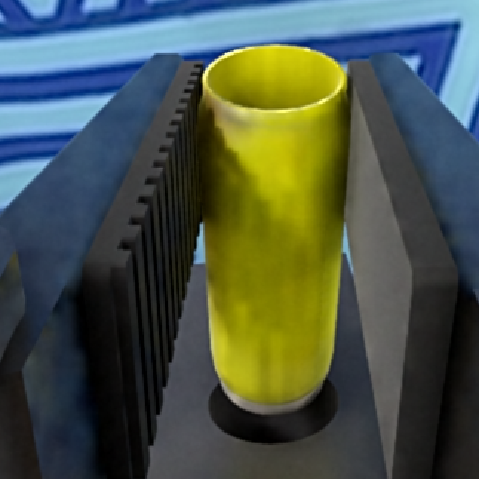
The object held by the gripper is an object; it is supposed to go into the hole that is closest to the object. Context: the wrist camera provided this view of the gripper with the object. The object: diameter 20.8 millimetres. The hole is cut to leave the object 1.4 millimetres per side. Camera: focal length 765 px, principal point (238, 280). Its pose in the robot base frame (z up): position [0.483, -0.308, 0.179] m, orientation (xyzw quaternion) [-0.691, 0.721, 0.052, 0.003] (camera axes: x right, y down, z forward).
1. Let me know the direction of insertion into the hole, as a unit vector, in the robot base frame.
[-0.91, 0.00, -0.42]
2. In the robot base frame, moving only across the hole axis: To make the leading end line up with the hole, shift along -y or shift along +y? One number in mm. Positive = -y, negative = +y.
0.0
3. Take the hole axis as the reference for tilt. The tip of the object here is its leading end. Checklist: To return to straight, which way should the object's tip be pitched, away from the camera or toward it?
The tip should be pitched 14° toward the camera.
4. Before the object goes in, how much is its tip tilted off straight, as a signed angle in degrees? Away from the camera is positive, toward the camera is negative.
+14°
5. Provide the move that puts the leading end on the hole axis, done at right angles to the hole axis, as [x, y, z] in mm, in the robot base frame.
[-0.1, 0.0, 0.2]
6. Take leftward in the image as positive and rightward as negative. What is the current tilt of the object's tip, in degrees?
3°
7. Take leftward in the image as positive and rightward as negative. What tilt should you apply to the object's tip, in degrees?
-3°
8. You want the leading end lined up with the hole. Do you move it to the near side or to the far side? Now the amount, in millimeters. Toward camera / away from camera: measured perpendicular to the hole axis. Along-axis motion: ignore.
0.3 mm to the near side
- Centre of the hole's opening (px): (273, 400)
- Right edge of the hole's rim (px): (338, 396)
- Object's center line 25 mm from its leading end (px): (272, 267)
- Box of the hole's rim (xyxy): [207, 362, 339, 444]
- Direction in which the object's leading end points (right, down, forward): [0.02, 0.74, 0.67]
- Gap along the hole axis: 5.6 mm
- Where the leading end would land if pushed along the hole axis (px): (273, 399)
